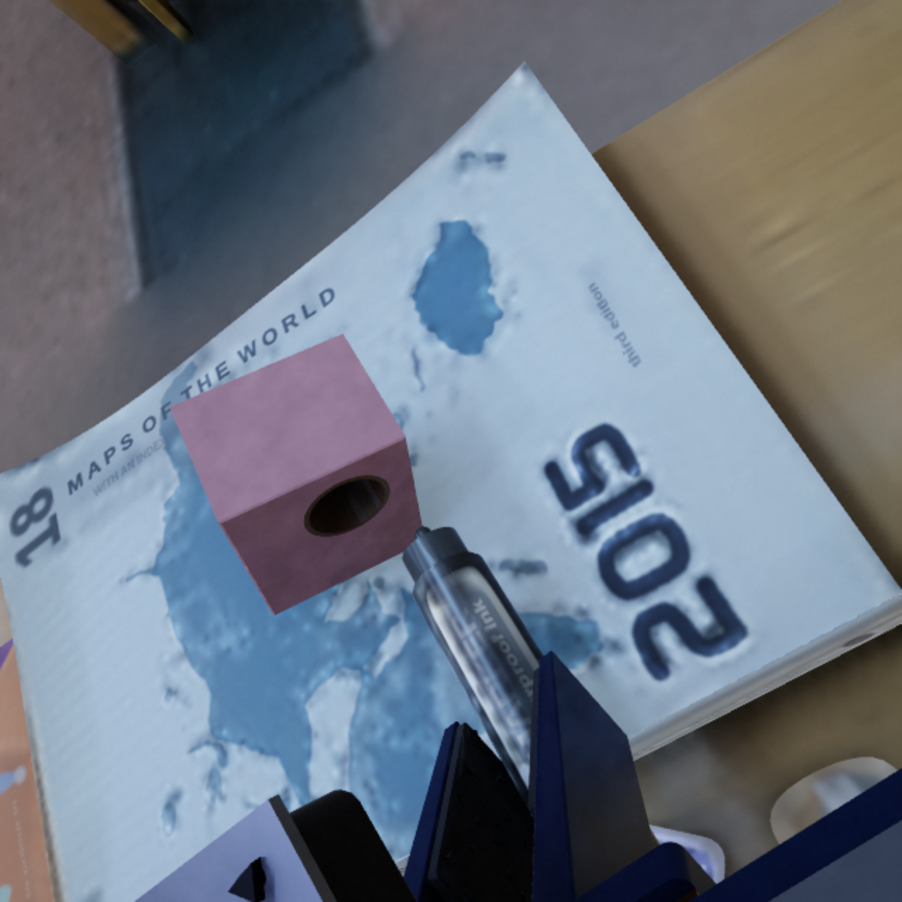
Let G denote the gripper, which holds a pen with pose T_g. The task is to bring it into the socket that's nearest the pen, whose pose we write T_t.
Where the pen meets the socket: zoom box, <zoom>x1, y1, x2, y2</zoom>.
<zoom>290, 370, 660, 740</zoom>
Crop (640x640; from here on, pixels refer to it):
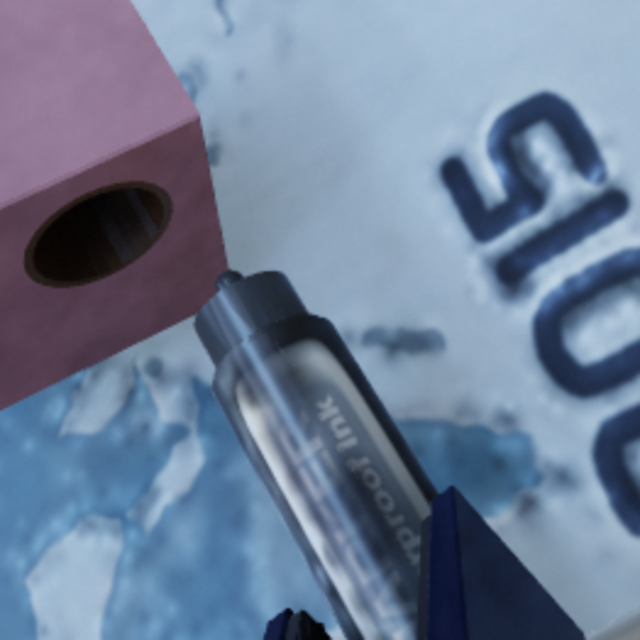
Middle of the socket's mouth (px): (99, 235)
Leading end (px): (223, 273)
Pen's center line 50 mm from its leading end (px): (392, 562)
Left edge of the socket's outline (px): (36, 270)
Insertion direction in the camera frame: [-0.46, -0.72, 0.52]
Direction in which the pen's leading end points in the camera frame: [-0.47, -0.74, 0.48]
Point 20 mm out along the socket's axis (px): (154, 339)
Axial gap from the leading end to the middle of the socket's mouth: 13.7 mm
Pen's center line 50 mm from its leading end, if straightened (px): (388, 559)
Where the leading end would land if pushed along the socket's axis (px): (184, 206)
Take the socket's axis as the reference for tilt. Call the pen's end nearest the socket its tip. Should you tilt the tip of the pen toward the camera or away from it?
away
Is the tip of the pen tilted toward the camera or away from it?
toward
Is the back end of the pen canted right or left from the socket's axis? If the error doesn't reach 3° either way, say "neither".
neither
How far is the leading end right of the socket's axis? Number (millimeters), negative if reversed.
13.7
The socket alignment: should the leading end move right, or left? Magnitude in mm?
Left, 13.7 mm
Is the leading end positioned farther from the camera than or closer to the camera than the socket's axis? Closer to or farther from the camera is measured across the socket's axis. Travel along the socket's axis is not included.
Farther
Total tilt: 3°
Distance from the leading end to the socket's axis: 14.4 mm
